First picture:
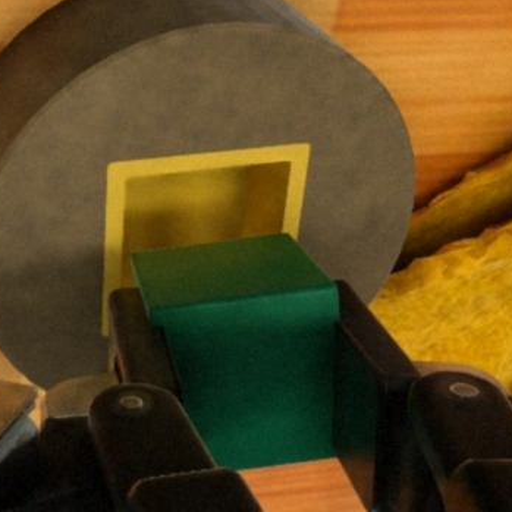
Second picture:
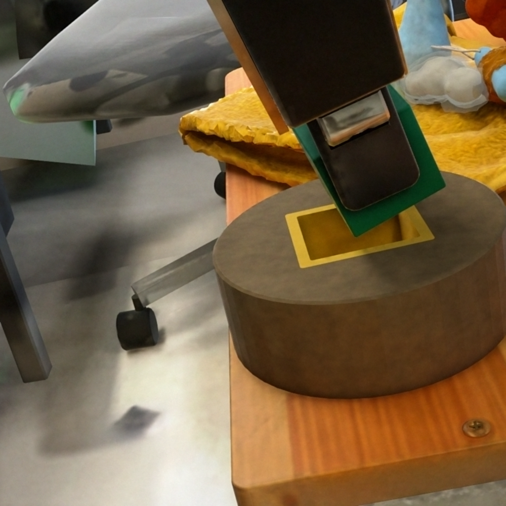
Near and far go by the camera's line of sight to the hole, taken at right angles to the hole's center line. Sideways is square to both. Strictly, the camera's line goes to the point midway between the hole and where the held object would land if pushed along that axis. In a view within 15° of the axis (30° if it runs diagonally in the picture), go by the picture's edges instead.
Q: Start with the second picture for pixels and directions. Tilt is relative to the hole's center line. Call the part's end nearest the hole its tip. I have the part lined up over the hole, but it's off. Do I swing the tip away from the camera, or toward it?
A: Toward the camera.

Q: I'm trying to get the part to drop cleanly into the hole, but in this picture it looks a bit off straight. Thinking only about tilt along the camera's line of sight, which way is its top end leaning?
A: Toward the camera

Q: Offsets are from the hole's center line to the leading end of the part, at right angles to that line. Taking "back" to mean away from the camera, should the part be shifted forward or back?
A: forward

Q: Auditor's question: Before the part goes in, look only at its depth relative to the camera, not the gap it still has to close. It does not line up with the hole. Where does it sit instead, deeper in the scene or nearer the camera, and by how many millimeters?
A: Deeper in the scene, 1.2 mm

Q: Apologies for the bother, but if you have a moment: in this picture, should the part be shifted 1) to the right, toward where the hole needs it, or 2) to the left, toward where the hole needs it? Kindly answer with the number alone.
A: 2

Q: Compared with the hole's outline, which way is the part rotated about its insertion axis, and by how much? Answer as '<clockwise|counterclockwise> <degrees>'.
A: counterclockwise 5

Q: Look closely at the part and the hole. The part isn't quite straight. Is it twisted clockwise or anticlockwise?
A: anticlockwise

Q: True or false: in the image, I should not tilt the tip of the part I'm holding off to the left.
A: False

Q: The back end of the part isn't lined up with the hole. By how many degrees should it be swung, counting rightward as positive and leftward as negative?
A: +15°

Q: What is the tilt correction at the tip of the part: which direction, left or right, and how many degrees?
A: Left, 15°
